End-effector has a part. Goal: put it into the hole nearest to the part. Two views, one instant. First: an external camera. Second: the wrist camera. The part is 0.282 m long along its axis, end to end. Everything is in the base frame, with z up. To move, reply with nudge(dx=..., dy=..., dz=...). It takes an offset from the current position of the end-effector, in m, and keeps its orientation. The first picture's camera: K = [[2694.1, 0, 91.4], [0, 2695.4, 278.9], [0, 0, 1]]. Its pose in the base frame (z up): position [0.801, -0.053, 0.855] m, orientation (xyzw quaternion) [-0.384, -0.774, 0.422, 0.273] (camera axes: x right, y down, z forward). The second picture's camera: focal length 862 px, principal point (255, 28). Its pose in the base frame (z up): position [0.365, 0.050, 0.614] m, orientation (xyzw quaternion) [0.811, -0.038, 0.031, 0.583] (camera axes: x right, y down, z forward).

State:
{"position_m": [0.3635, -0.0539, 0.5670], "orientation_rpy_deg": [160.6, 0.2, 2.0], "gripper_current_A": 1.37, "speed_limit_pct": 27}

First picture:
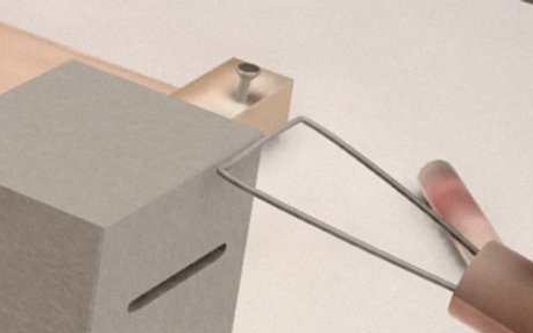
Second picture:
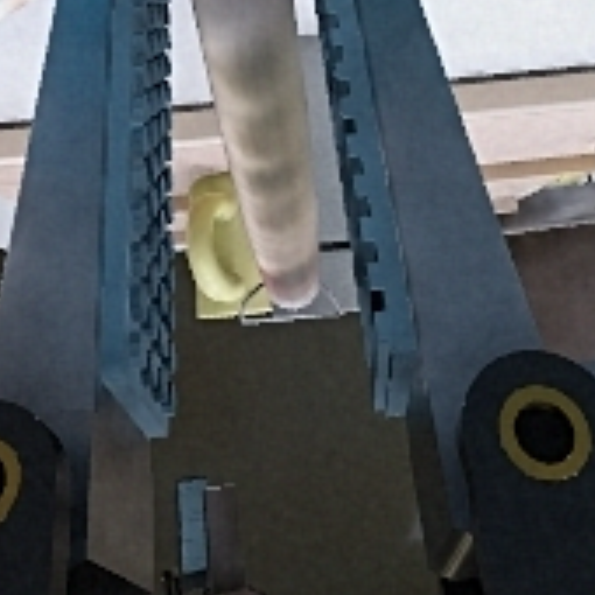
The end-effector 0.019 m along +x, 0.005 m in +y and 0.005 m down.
nudge(dx=0.0190, dy=0.0050, dz=-0.0050)
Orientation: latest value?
[160.6, 0.2, 2.0]
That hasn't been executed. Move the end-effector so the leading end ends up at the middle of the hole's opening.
nudge(dx=0.0215, dy=-0.0014, dz=-0.0232)
